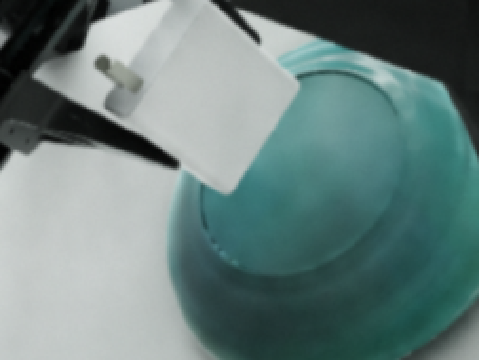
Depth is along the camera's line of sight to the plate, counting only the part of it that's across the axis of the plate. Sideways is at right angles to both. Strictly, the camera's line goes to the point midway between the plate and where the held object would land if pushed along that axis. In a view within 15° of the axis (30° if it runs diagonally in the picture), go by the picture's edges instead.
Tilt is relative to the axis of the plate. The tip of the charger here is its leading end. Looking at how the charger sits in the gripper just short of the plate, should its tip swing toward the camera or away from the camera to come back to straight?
Its tip should swing 5° away from the camera.
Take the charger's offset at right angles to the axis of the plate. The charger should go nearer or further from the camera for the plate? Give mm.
Nearer, 5.8 mm.
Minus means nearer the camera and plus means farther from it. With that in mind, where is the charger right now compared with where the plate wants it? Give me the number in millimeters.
+5.8 mm
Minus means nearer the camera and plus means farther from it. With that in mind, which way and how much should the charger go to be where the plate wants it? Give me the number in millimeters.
-5.8 mm
